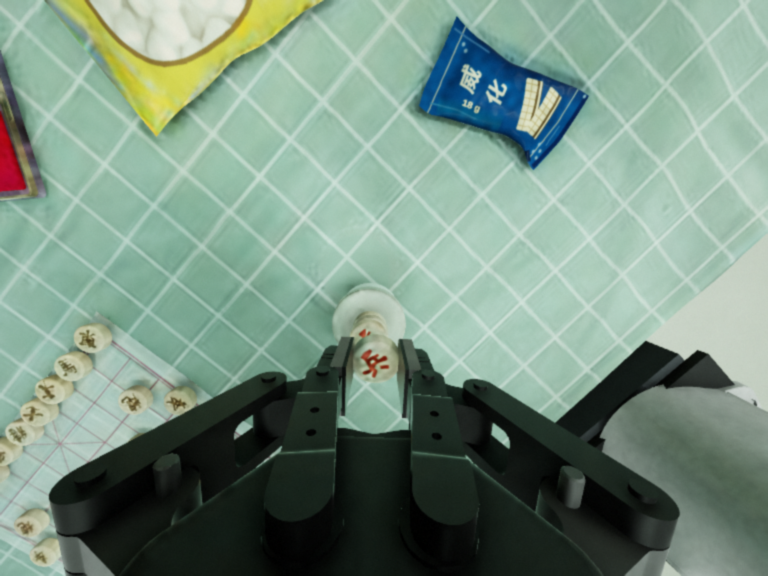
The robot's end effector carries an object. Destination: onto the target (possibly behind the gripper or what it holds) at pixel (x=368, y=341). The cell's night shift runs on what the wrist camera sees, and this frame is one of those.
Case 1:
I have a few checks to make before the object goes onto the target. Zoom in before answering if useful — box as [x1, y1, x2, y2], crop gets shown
[310, 270, 420, 380]
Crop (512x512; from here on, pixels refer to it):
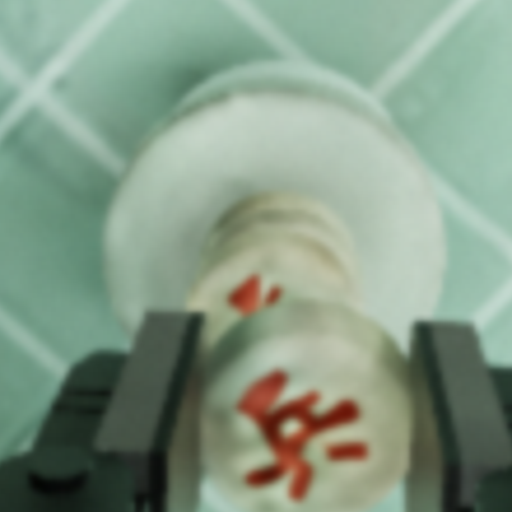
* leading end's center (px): (306, 388)
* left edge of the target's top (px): (182, 330)
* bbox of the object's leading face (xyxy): [199, 294, 413, 477]
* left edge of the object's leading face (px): (199, 384)
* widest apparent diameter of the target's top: 178 px
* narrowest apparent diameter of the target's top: 168 px
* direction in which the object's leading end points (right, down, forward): [-0.01, -0.35, 0.94]
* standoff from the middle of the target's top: 30 mm
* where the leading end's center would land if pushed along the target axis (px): (306, 300)
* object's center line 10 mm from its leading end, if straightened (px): (306, 425)

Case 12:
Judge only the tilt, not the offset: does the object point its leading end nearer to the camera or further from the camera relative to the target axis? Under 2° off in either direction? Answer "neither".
nearer

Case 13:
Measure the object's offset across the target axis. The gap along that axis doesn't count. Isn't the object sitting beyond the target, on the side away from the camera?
No

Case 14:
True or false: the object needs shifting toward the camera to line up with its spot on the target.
False
